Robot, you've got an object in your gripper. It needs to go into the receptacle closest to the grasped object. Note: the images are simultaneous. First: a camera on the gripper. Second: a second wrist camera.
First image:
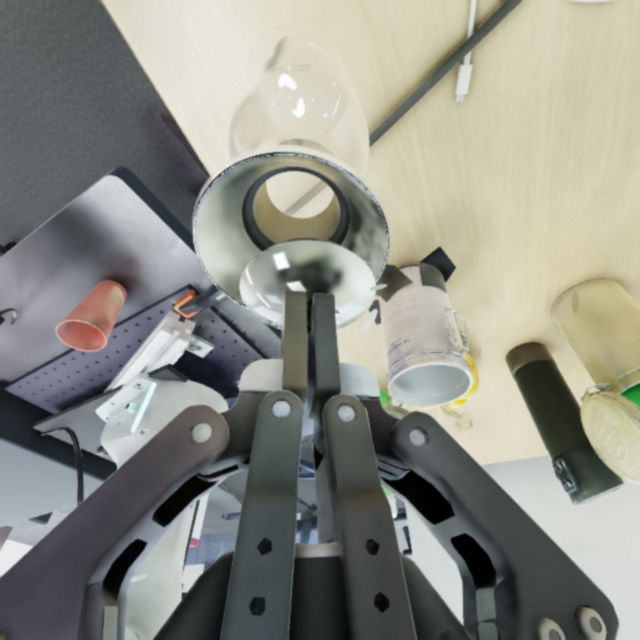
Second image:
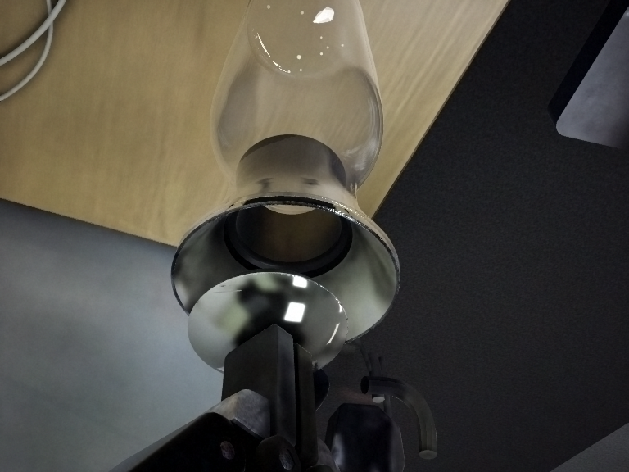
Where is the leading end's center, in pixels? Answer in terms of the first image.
[308, 280]
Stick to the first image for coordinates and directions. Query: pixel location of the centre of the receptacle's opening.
[290, 251]
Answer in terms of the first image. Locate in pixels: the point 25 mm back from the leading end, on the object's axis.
[307, 332]
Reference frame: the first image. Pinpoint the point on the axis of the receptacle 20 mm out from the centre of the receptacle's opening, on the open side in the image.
[287, 281]
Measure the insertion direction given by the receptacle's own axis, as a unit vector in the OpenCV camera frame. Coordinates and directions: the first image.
[0.01, -0.71, 0.70]
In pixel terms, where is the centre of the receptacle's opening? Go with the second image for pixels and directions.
[286, 288]
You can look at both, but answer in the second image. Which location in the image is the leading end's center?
[268, 316]
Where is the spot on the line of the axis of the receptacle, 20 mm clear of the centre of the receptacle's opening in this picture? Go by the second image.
[283, 333]
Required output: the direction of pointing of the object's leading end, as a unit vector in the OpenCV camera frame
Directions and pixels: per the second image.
[-0.06, -0.61, 0.79]
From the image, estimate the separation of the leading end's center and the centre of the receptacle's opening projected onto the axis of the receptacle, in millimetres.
17.7 mm
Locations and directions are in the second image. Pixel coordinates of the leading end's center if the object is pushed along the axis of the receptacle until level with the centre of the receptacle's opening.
[272, 276]
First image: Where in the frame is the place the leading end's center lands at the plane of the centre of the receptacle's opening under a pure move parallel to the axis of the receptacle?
[309, 254]
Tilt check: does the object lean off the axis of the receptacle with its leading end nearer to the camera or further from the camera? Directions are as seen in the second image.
further
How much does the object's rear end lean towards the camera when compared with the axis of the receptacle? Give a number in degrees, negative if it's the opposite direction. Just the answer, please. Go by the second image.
6
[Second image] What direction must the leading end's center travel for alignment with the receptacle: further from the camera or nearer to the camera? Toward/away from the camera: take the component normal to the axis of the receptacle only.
further
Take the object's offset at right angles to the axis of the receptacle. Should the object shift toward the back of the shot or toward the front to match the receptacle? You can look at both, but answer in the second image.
Toward the back
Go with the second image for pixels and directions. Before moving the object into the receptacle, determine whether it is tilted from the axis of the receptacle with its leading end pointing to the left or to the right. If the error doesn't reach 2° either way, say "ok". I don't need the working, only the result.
left
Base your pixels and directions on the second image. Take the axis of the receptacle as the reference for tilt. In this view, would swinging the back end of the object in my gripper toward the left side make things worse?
No
